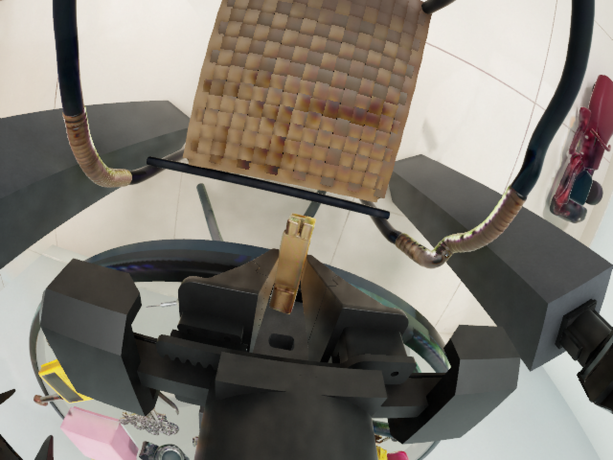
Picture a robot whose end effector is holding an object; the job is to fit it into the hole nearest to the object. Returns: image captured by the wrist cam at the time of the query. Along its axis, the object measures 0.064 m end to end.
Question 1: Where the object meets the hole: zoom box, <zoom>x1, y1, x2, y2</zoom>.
<zoom>190, 230, 340, 380</zoom>
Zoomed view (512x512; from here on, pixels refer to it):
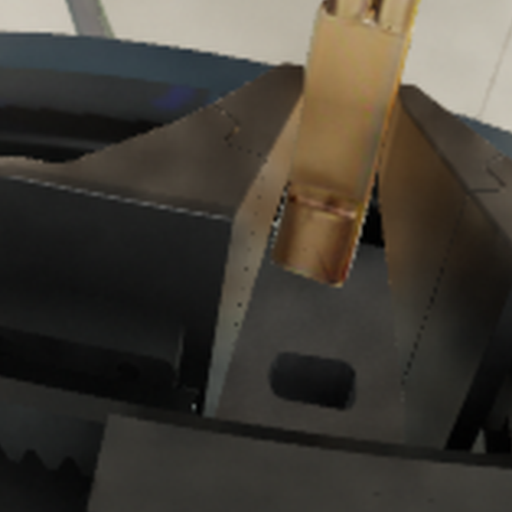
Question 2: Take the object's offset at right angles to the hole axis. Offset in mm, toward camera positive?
2 mm
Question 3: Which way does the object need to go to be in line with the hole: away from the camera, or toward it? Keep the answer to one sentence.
It needs to go away from the camera.
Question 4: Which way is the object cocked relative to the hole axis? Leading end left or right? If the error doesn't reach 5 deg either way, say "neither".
neither
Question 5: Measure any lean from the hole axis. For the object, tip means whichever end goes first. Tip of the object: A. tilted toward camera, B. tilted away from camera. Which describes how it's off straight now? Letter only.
B
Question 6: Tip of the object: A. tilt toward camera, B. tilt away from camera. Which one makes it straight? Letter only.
A
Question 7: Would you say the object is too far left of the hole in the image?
Yes
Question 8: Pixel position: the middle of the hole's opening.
(312, 380)
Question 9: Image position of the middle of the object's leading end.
(311, 263)
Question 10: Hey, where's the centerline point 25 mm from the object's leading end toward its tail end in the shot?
(335, 160)
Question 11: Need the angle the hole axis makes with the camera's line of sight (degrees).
46
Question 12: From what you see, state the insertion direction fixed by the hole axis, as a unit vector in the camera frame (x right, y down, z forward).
[-0.22, 0.90, 0.38]
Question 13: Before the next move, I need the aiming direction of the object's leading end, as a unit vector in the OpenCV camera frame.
[-0.22, 0.86, 0.46]
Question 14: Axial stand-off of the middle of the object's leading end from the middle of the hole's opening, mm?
31 mm
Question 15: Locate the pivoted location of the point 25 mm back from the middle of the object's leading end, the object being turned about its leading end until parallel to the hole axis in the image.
(337, 153)
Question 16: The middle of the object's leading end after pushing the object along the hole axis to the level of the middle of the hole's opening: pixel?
(284, 378)
